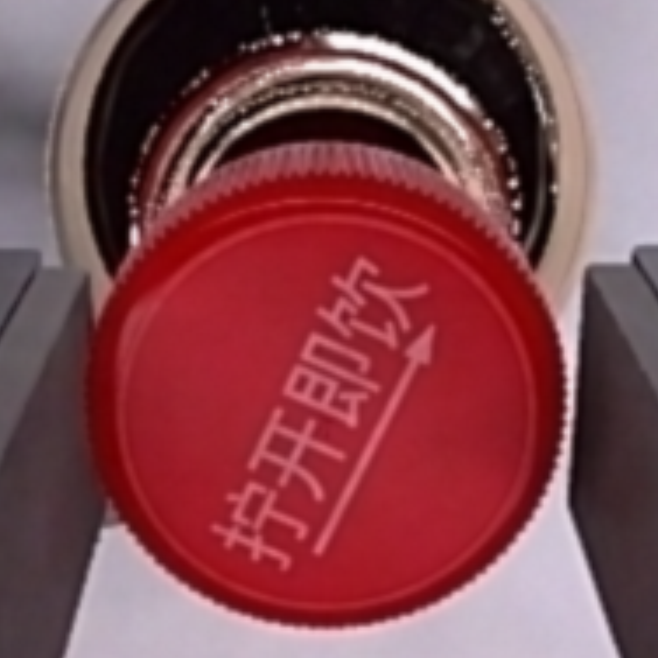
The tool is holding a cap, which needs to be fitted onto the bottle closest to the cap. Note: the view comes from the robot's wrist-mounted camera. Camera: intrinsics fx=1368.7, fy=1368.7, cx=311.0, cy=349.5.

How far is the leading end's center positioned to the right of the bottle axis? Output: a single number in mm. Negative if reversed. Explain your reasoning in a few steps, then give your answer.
Leading end at [324, 359], bottle at [326, 260]
Gap along the axis ≈ 5.6 mm
Pushed straight on, it lands at [323, 343]
Its miss has a component of 2.8 px to the left
Scale that way ≈ 13.94 px/mm
Offset = 2.8 / 13.94 = 0.2 mm
Answer: -0.2
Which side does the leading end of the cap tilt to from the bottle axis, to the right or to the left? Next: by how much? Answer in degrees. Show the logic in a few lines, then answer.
Leading end at [324, 359]
10 mm back along its center line: [326, 406]
If it were straight, that would be at [325, 395]
The difference has a component of 0.7 px to the right
At about 16.37 px/mm, that's 0.7 / 16.37 = 0.0 mm
Its tail end leans asin(0.0 / 10) = 0° that way
Answer: 0 deg
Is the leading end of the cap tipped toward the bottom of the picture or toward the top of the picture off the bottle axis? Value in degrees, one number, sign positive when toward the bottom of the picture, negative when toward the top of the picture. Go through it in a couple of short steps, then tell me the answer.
Leading end at [324, 359]
10 mm back along its center line: [326, 406]
If it were straight, that would be at [325, 395]
The difference has a component of 11.7 px toward the bottom of the picture
At about 15.88 px/mm, that's 11.7 / 15.88 = 0.7 mm
Its tail end leans asin(0.7 / 10) = 4° that way, so its leading end points toward the top of the picture
Answer: -4
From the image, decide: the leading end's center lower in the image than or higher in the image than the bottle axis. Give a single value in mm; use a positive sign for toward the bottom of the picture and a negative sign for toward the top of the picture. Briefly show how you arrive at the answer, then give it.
Leading end at [324, 359], bottle at [326, 260]
Gap along the axis ≈ 5.6 mm
Pushed straight on, it lands at [323, 343]
Its miss has a component of 82.2 px toward the bottom of the picture
Scale that way ≈ 13.74 px/mm
Offset = 82.2 / 13.74 = 6.0 mm
Answer: 6.0
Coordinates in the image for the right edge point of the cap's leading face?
[542, 359]
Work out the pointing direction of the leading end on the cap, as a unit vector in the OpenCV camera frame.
[0.00, -0.28, 0.96]
